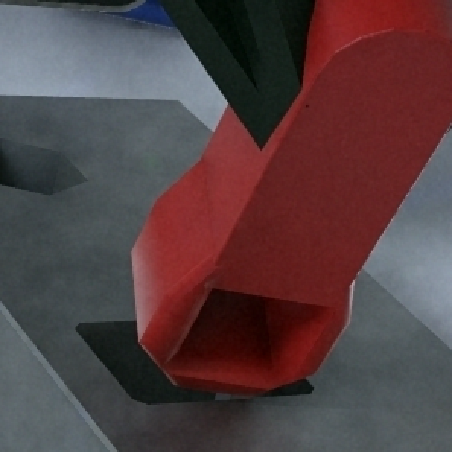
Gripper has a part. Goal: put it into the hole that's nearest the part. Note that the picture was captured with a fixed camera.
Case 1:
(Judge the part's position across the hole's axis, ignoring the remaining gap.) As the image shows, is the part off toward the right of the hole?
Yes
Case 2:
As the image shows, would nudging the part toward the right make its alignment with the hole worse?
Yes
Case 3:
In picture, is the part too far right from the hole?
Yes
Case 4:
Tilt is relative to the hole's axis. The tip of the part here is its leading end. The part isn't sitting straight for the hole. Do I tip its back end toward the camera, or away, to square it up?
Away
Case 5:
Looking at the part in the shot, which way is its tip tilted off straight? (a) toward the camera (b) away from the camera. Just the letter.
b
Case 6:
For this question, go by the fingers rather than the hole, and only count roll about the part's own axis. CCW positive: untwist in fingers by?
+11°
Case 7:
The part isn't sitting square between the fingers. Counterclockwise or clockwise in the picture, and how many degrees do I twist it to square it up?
Counterclockwise, 11°
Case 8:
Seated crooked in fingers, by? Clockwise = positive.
+11°
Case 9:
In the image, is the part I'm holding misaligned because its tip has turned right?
No
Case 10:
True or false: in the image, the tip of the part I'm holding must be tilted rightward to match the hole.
True
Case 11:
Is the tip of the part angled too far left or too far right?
Too far left
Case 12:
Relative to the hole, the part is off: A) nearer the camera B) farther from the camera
A
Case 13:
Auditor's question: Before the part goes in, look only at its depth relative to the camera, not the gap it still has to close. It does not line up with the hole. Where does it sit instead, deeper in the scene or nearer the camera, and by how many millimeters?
Nearer the camera, 1.8 mm
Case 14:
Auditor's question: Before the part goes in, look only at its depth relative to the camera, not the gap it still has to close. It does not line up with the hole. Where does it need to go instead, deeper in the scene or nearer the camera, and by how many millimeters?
Deeper in the scene, 1.8 mm
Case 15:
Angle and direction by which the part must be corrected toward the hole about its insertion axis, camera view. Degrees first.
16° counterclockwise
